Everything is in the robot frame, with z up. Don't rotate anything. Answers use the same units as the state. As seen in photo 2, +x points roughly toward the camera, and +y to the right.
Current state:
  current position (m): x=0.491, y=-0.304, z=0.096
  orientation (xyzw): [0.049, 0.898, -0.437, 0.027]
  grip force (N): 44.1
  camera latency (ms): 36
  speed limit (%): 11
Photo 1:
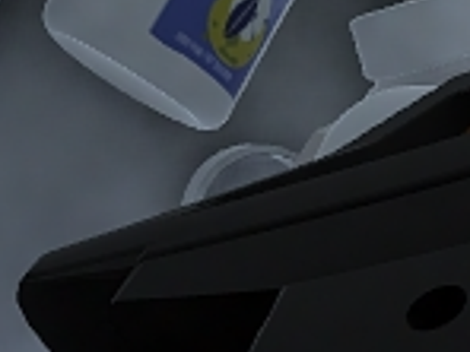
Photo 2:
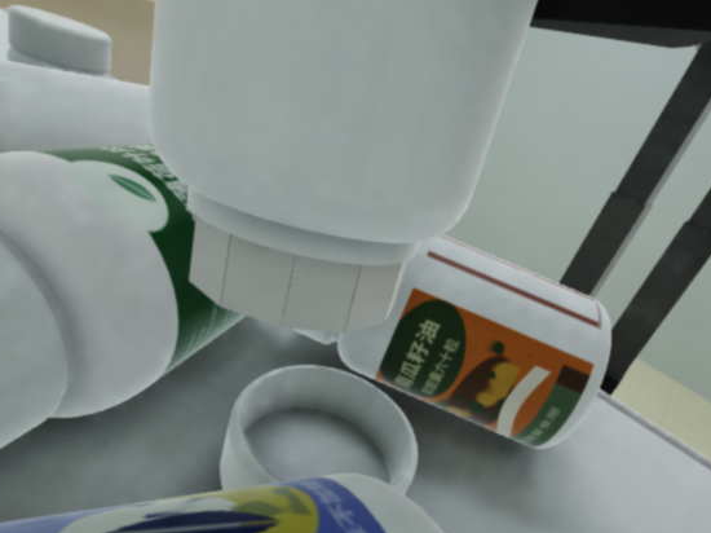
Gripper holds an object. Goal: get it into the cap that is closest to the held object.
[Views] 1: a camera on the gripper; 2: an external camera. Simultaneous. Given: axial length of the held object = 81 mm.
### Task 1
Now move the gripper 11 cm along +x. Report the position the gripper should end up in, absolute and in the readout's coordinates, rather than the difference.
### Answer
x=0.601, y=-0.304, z=0.096
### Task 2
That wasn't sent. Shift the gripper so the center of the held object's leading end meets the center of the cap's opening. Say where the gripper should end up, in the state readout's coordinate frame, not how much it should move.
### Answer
x=0.489, y=-0.289, z=0.066
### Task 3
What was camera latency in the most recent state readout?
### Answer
36 ms
